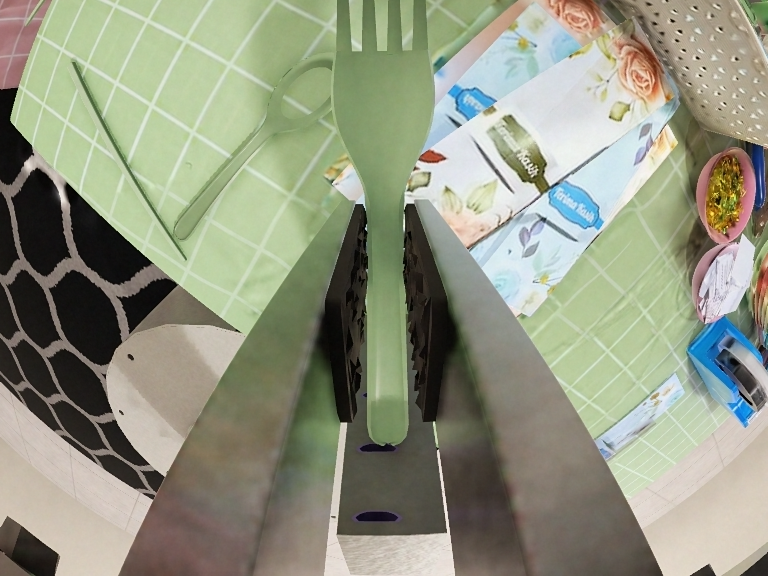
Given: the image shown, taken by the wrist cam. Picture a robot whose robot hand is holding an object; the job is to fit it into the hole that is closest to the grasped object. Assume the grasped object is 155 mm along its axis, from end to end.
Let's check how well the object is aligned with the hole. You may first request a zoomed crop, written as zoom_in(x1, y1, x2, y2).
zoom_in(270, 320, 510, 560)
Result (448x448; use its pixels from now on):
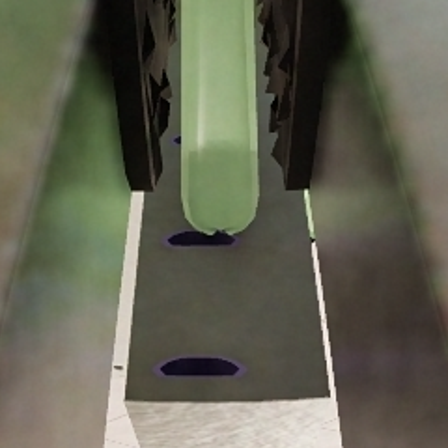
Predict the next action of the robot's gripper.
Move the object 4 mm left and 10 mm away from the camera. Then guide it straight in.
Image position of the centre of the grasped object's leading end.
(220, 231)
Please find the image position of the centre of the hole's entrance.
(201, 238)
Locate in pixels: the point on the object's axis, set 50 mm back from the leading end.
(218, 46)
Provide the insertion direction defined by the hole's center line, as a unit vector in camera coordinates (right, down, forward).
[0.02, 0.89, 0.46]
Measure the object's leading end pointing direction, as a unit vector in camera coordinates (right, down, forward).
[0.01, 0.88, 0.47]
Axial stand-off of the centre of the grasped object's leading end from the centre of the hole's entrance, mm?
16 mm
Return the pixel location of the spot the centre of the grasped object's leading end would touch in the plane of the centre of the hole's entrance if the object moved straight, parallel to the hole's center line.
(220, 272)
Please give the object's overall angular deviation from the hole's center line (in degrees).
1°
